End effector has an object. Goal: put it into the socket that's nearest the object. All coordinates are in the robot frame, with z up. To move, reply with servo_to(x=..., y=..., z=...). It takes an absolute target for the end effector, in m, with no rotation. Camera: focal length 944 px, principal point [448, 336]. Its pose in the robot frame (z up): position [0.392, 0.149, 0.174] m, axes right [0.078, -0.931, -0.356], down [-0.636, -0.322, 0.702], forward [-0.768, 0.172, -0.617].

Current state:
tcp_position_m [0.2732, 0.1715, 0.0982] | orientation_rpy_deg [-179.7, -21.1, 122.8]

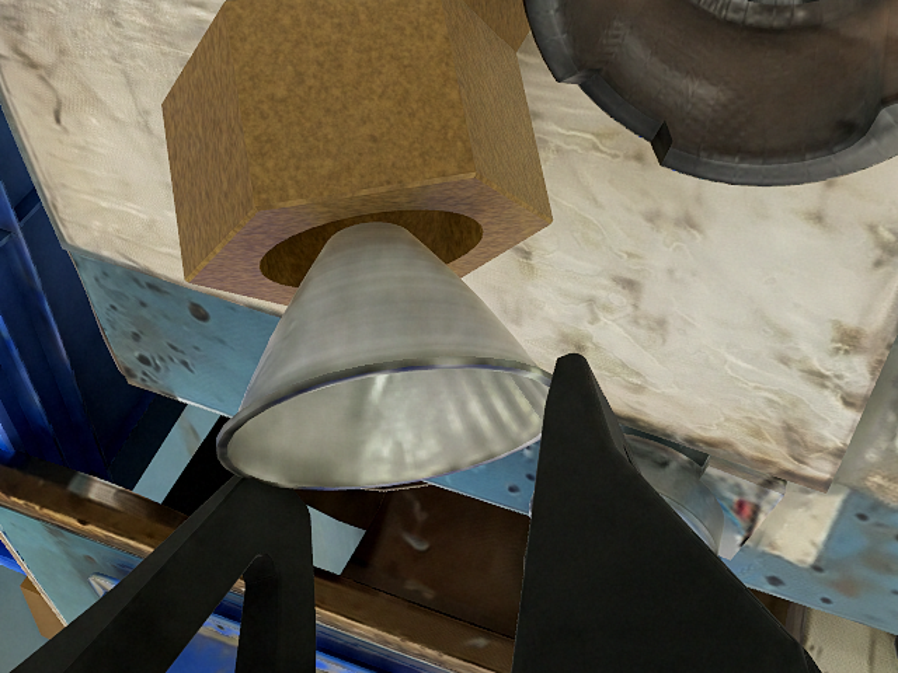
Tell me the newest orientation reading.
[-179.7, -21.1, 122.8]

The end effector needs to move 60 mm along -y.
servo_to(x=0.2732, y=0.1115, z=0.0982)
